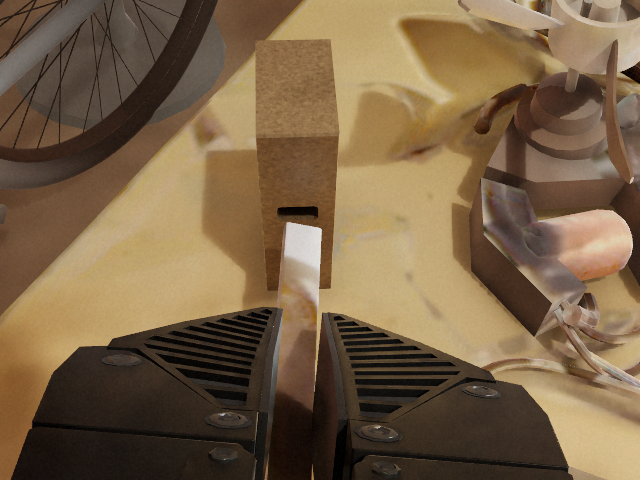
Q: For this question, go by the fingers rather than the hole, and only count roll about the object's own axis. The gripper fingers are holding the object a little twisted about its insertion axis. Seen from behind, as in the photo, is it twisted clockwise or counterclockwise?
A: Clockwise

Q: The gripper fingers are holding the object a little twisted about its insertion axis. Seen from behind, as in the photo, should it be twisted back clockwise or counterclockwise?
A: Counterclockwise

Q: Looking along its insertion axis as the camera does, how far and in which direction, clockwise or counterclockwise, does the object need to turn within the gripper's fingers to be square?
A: It needs to turn 9° counterclockwise in the fingers.

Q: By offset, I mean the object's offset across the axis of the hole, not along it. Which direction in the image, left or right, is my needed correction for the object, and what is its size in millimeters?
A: Left, 1.0 mm

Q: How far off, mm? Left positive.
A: -1.0 mm

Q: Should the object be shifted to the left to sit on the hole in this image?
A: Yes

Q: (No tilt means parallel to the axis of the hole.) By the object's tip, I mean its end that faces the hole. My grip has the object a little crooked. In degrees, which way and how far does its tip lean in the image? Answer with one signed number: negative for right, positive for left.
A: -5°

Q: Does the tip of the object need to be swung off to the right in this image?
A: No.

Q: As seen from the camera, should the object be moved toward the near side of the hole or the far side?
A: far

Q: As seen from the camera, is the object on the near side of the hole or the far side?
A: near

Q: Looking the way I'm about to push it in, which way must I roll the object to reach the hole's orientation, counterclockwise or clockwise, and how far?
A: Counterclockwise, 13°.

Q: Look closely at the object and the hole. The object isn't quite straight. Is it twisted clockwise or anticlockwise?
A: clockwise

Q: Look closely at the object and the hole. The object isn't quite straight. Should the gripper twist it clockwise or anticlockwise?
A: anticlockwise
